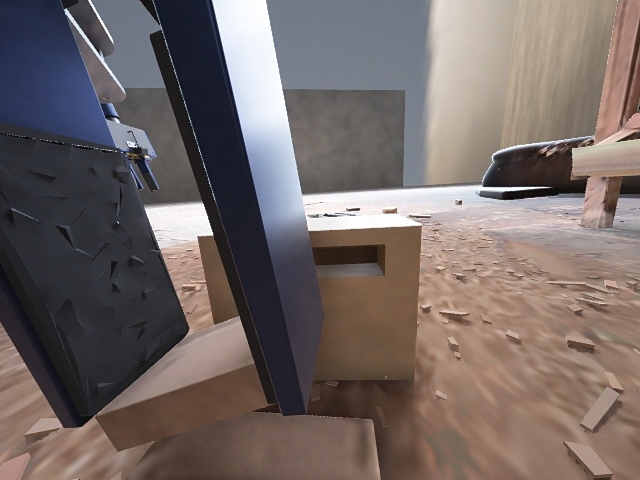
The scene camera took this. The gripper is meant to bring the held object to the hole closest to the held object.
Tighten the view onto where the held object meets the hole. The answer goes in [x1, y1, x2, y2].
[100, 110, 440, 450]
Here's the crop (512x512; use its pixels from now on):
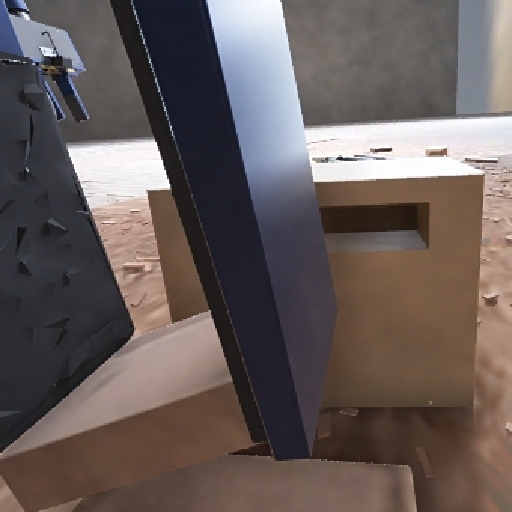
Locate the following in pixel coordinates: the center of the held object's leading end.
x=218, y=328
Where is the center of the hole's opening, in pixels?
x=351, y=229
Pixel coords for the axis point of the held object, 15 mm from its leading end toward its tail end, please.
x=174, y=391
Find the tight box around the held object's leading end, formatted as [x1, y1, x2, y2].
[131, 278, 309, 373]
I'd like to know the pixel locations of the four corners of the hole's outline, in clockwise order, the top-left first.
x=273, y=208, x=429, y=202, x=429, y=249, x=278, y=255
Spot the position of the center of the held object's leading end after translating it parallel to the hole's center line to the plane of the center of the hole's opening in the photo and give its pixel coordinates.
x=256, y=265
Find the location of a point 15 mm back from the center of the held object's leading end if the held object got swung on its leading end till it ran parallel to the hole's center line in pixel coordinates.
x=176, y=396
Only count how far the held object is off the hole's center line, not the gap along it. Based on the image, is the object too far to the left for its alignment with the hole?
Yes
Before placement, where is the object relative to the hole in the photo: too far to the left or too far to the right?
It's too far to the left.
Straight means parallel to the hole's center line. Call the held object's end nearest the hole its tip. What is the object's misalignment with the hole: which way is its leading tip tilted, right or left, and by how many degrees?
Right, 2 degrees
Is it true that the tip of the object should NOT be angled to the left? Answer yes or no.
no
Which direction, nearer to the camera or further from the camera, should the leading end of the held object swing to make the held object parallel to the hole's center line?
nearer
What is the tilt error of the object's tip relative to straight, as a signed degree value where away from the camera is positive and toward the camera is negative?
+3°
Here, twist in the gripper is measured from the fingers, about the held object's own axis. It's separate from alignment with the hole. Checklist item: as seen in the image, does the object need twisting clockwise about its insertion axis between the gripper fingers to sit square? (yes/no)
Yes
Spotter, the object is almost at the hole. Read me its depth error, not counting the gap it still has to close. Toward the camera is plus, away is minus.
-17.5 mm
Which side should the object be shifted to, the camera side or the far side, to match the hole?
The camera side, 17.5 mm.
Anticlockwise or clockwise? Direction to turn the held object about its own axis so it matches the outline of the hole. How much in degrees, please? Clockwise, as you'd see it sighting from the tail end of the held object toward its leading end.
clockwise, 20 degrees
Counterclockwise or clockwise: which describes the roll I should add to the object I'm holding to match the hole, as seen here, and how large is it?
Clockwise, 20°.
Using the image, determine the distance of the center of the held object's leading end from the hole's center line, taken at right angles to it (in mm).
26.4 mm
